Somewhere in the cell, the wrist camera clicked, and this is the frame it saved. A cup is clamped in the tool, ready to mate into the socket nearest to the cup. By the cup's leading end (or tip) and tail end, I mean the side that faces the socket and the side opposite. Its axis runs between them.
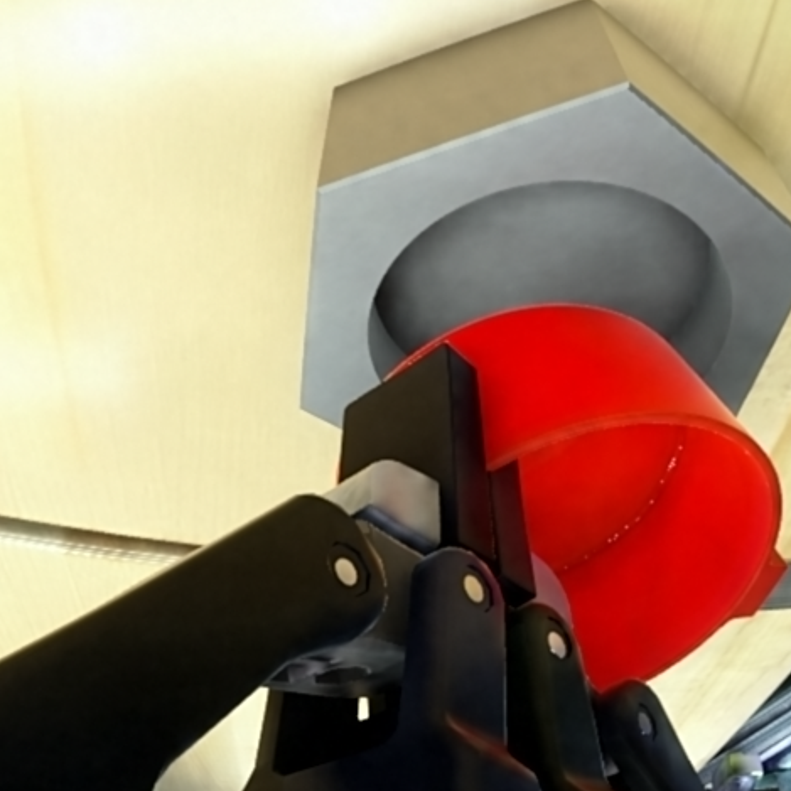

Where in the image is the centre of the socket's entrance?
(553, 336)
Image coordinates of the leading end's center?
(519, 459)
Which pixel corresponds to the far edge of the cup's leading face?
(542, 571)
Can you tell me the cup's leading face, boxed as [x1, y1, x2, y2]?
[336, 301, 684, 584]
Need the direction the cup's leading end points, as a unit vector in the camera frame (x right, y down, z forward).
[-0.24, -0.44, 0.86]
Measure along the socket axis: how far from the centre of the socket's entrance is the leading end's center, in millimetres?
20.6 mm
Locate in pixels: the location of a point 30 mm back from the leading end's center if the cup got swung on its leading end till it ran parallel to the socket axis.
(534, 595)
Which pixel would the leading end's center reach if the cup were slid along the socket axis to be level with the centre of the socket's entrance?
(510, 382)
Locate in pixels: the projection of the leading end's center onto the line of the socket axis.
(566, 414)
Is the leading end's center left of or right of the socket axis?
Left
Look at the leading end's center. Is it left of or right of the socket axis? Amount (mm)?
Left, 9.8 mm
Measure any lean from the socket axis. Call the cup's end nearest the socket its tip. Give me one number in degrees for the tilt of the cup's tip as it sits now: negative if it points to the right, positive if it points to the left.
+14°
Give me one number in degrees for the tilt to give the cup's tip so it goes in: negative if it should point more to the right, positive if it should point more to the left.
-14°
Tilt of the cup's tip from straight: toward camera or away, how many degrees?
Away, 7°
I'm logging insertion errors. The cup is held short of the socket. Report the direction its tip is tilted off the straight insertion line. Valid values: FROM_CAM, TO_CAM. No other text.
FROM_CAM
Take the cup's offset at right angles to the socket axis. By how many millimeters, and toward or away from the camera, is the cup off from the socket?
10.9 mm away from the camera.
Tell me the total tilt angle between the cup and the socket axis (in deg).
15°
